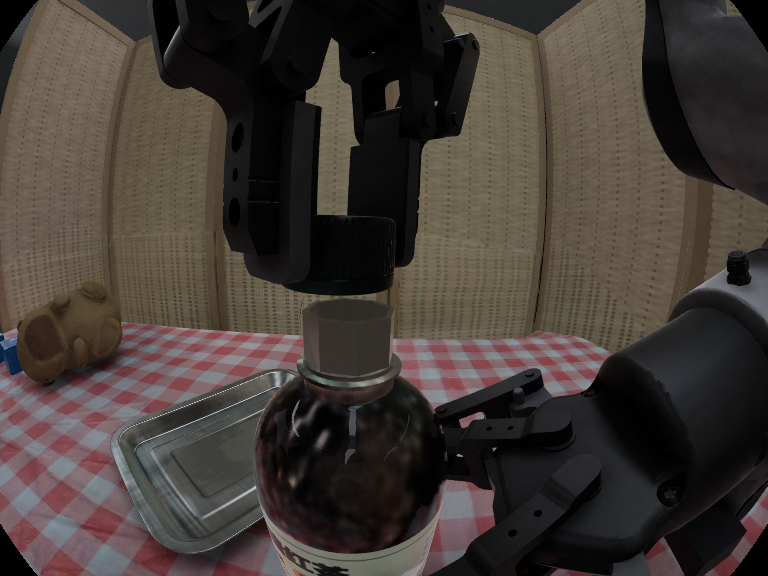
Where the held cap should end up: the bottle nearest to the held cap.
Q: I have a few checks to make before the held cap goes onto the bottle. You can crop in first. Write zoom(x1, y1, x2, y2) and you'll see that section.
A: zoom(230, 150, 460, 380)
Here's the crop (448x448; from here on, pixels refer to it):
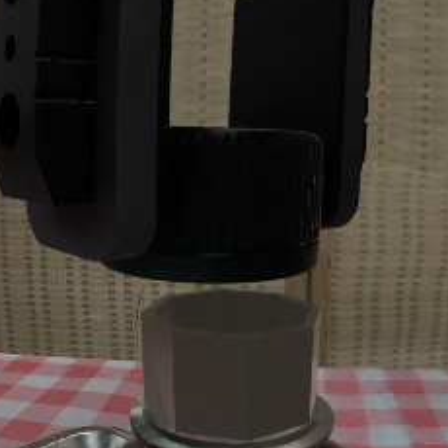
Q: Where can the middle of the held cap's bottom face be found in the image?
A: [208, 258]
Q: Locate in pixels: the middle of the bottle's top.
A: [232, 309]
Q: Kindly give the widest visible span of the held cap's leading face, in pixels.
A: 218 px
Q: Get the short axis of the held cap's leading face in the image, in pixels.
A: 45 px
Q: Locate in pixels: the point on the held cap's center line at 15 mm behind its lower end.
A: [211, 147]
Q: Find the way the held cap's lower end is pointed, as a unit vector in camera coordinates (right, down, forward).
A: [-0.05, 0.98, 0.21]
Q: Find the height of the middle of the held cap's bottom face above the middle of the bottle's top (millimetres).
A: 6.4 mm
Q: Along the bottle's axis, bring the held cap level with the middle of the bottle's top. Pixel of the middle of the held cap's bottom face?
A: [208, 303]
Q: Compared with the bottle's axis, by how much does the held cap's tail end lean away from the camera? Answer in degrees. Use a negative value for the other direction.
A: -1
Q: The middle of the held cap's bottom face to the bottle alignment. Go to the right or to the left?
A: right
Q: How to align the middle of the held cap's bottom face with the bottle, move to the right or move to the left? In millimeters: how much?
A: right, 3.3 mm
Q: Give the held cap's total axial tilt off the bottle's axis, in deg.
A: 1 degree
